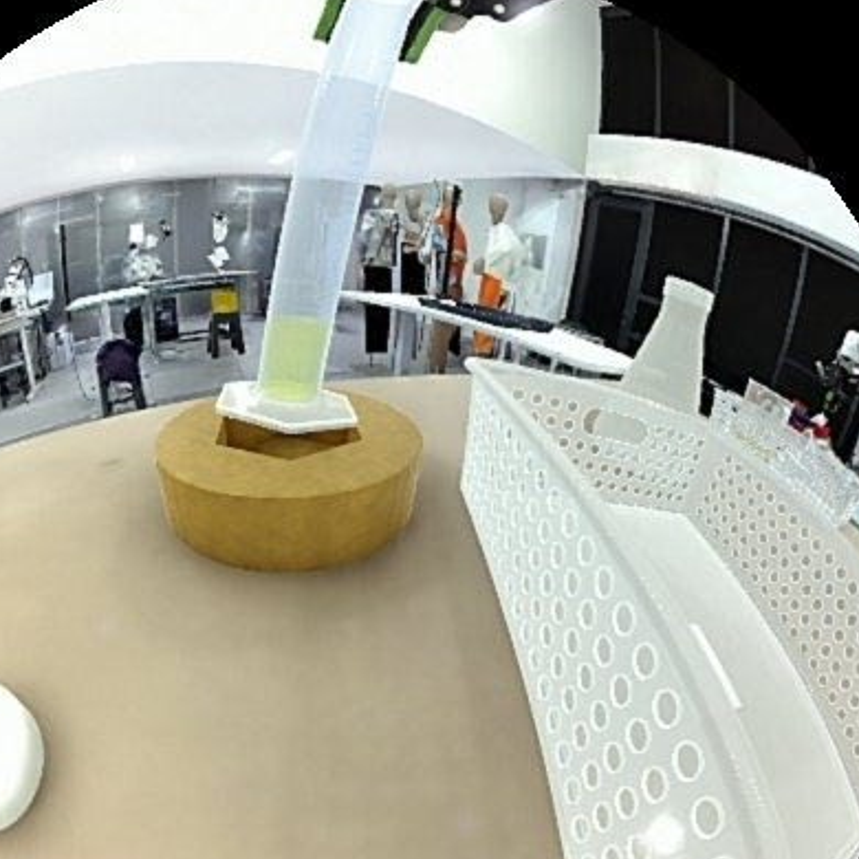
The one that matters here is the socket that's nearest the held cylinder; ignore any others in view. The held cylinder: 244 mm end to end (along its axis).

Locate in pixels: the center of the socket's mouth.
x=287, y=424
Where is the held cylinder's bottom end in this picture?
x=286, y=406
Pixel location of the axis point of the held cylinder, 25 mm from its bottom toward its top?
x=293, y=358
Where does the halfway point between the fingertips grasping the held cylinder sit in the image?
x=362, y=49
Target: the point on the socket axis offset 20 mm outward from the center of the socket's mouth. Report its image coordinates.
x=287, y=387
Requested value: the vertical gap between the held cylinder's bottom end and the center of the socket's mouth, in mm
8.2
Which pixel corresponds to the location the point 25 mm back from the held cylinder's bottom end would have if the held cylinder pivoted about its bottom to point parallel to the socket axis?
x=286, y=358
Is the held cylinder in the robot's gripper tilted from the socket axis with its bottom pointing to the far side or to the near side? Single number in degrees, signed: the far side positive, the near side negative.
-1.9
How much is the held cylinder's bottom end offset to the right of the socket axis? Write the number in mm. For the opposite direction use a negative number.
-0.9
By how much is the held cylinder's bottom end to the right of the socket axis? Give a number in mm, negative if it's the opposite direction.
-0.9
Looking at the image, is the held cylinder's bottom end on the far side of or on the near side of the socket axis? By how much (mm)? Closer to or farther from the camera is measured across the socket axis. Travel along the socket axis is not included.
Hard to tell from this view: somewhere between 3.0 mm to the far side and 16.0 mm to the far side. A closer look or another angle would help.
